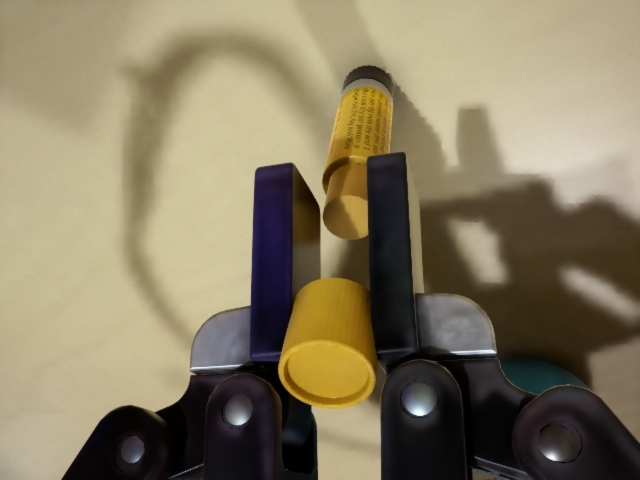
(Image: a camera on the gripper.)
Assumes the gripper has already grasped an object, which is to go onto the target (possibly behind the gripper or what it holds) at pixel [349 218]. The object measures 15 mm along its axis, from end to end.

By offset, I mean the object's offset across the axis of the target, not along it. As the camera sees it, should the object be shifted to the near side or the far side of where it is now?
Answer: the far side

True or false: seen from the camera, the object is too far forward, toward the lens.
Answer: True

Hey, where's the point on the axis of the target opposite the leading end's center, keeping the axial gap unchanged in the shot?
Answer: x=334, y=320

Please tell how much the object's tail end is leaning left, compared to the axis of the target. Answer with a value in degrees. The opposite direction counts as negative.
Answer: 0.6

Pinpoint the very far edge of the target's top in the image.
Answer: x=346, y=239

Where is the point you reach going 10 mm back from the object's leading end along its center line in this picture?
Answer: x=330, y=352

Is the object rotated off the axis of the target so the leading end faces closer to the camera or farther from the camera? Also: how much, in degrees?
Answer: 1.1° farther

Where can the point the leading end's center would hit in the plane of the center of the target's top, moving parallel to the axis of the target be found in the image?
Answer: x=351, y=209

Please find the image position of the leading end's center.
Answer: x=337, y=310

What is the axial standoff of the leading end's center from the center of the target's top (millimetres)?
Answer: 31
